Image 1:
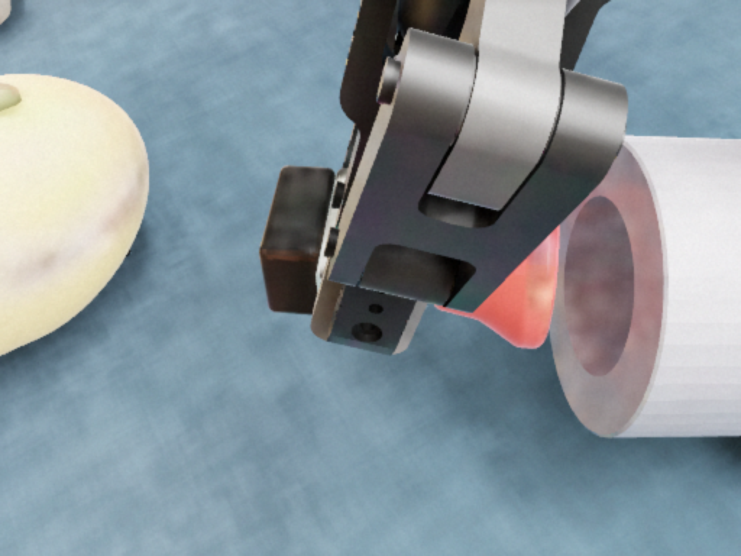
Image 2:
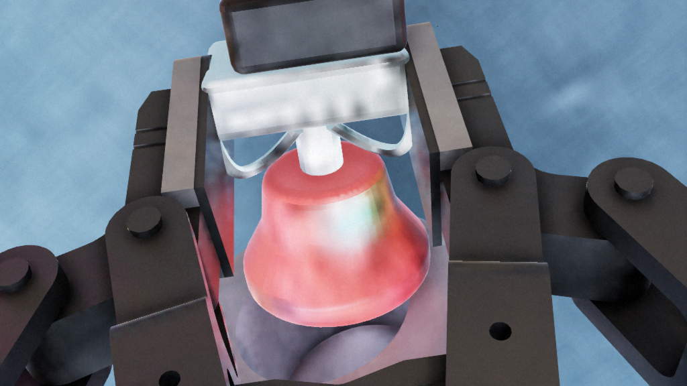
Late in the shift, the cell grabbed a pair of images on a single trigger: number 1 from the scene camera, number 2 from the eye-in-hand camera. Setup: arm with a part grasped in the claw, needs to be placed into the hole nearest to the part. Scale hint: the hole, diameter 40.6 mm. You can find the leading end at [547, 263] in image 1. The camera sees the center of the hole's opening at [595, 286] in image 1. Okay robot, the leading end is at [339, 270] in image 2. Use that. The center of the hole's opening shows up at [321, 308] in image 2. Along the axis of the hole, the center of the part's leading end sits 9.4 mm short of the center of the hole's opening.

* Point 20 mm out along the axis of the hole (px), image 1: [509, 285]
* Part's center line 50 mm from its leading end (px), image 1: [333, 250]
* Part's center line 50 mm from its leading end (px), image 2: [303, 52]
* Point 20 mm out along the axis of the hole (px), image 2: [291, 246]
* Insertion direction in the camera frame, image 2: [0.29, 0.74, 0.61]
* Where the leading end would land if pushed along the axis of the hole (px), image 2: [351, 298]
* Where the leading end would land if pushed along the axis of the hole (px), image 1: [587, 263]
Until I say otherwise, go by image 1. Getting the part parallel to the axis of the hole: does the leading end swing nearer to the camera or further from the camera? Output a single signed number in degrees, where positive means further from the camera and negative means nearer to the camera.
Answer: 12
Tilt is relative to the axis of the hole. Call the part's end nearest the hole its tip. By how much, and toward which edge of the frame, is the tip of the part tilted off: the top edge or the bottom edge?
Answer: 3° toward the bottom edge
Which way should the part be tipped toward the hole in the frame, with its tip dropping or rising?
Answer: rising
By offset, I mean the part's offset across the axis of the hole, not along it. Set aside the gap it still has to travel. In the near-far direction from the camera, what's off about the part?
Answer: It's too far from the camera.
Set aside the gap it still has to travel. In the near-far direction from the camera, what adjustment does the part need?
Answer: Move it nearer the camera.
